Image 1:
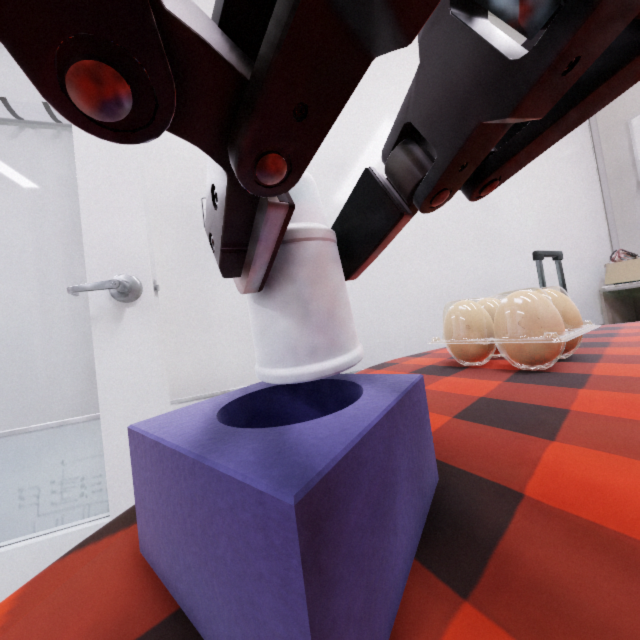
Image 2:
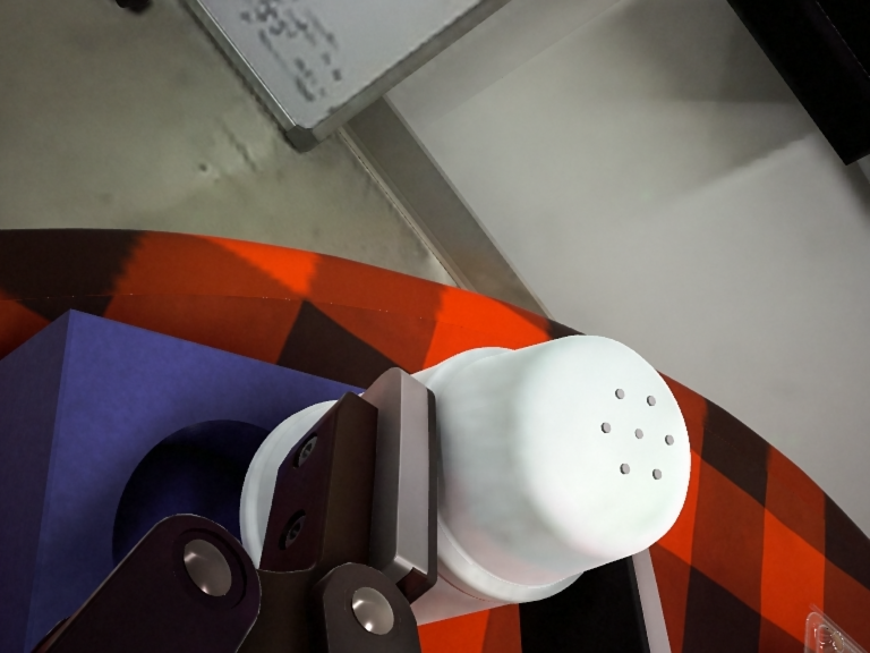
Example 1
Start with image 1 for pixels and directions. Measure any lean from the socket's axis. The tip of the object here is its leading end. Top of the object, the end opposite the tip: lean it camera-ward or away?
Away

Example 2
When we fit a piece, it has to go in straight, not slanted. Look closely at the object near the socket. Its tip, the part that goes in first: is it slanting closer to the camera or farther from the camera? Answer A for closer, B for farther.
B

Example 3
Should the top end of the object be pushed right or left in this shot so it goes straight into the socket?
Right.

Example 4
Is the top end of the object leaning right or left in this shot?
Left.

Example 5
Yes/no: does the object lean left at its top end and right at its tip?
yes

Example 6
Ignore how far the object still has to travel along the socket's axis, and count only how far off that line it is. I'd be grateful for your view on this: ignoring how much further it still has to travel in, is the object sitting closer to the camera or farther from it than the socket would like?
farther

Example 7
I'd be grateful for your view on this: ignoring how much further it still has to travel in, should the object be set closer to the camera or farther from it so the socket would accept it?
closer

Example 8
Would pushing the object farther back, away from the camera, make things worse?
Yes

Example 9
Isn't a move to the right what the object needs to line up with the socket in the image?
No
